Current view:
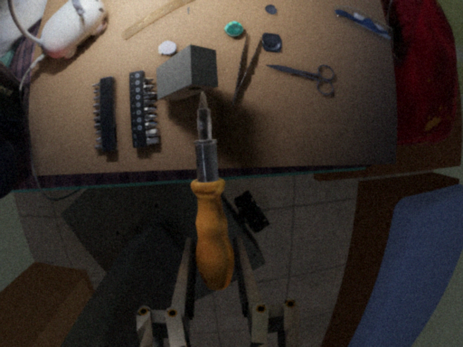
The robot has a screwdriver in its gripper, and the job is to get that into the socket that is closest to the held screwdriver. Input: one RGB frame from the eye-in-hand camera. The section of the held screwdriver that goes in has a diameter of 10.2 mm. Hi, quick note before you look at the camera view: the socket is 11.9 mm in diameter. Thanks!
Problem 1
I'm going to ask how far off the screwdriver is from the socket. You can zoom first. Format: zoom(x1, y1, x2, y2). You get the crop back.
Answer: zoom(140, 50, 240, 150)
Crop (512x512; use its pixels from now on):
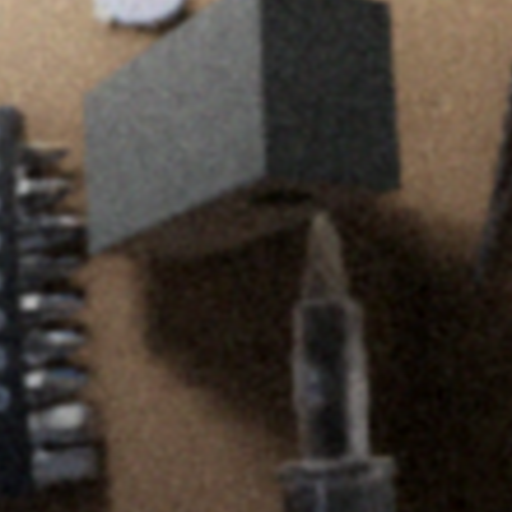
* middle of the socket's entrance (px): (280, 199)
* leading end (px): (321, 213)
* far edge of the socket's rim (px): (281, 206)
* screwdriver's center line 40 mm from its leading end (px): (336, 471)
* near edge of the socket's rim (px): (279, 191)
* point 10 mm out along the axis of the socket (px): (283, 255)
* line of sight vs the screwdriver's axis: 79°
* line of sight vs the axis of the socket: 77°
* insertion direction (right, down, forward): [-0.07, -0.98, -0.19]
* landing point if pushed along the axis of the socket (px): (319, 167)
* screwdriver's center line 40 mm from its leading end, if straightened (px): (339, 471)
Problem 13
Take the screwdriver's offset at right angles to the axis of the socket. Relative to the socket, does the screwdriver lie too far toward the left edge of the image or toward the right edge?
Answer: It lies too far toward the right edge.
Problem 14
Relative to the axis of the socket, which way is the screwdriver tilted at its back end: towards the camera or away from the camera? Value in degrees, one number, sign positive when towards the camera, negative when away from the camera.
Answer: -1
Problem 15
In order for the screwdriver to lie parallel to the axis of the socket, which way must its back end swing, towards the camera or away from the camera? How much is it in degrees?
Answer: towards, 1°
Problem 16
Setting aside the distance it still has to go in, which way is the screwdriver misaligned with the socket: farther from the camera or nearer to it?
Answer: Nearer
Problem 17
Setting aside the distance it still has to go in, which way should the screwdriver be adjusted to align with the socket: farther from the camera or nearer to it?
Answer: Farther
